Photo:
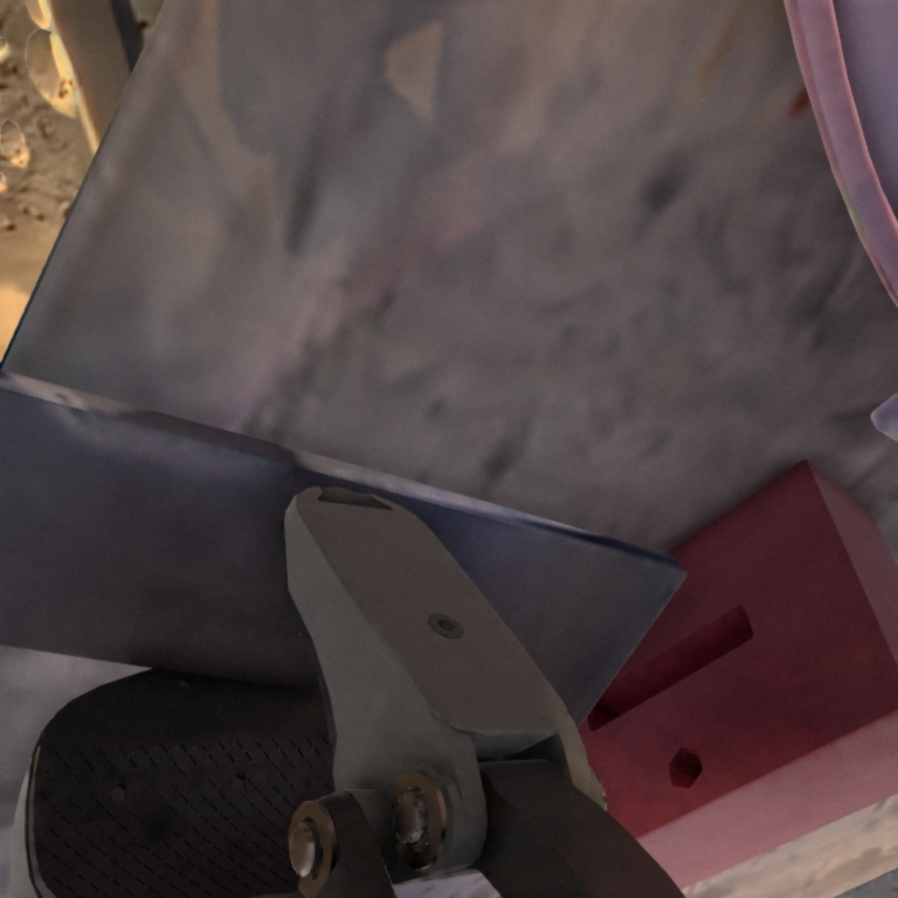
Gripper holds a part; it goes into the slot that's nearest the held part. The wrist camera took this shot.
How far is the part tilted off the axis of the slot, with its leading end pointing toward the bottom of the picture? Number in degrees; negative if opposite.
-13
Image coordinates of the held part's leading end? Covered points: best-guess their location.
(625, 646)
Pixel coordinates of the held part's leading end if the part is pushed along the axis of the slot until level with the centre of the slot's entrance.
(670, 671)
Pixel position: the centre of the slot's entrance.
(663, 670)
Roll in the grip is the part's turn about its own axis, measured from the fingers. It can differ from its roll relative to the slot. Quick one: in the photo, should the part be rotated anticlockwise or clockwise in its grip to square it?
It should be rotated clockwise in its grip.
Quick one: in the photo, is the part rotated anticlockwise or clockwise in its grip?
It's rotated anticlockwise in its grip.
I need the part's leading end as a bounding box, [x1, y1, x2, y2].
[565, 552, 691, 735]
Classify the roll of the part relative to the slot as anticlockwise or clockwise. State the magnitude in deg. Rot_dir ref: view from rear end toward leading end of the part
Anticlockwise, 18°
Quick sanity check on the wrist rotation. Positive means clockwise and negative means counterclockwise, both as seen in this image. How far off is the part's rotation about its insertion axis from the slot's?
-18°
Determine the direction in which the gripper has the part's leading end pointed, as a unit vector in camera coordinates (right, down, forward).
[0.84, 0.27, 0.47]
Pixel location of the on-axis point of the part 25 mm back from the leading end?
(522, 623)
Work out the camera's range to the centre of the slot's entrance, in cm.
20.4 cm
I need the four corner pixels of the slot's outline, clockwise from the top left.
(584, 699), (743, 602), (754, 637), (589, 733)
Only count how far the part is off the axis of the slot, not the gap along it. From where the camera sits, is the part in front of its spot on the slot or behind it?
in front
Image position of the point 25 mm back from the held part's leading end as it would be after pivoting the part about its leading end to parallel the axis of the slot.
(533, 594)
